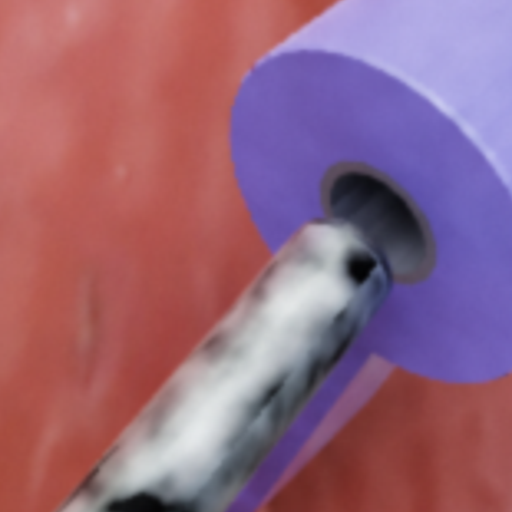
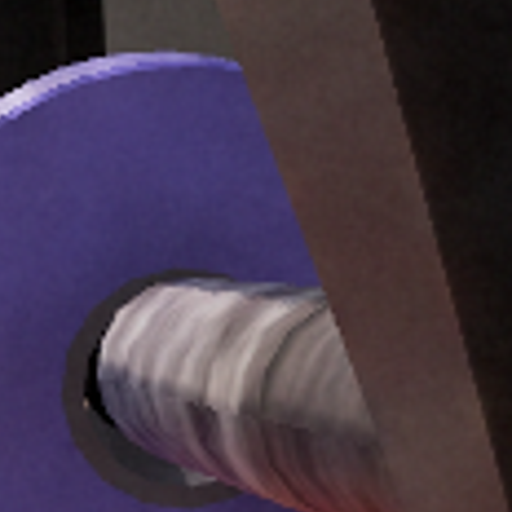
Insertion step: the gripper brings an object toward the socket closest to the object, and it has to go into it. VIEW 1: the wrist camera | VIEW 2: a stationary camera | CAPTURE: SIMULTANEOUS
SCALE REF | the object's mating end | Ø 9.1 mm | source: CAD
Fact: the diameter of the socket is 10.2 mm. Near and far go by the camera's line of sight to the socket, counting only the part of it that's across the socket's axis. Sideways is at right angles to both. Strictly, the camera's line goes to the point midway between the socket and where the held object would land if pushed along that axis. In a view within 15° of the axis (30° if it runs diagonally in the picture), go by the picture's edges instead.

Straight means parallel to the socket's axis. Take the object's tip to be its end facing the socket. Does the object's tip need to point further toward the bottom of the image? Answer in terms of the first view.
Yes

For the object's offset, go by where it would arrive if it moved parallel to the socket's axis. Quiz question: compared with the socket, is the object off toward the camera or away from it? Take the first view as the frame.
Toward it

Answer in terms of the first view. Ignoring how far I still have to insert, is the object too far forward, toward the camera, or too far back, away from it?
It's too far forward.

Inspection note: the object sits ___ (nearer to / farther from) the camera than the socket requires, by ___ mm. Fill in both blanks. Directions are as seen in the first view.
Nearer to, 1.6 mm
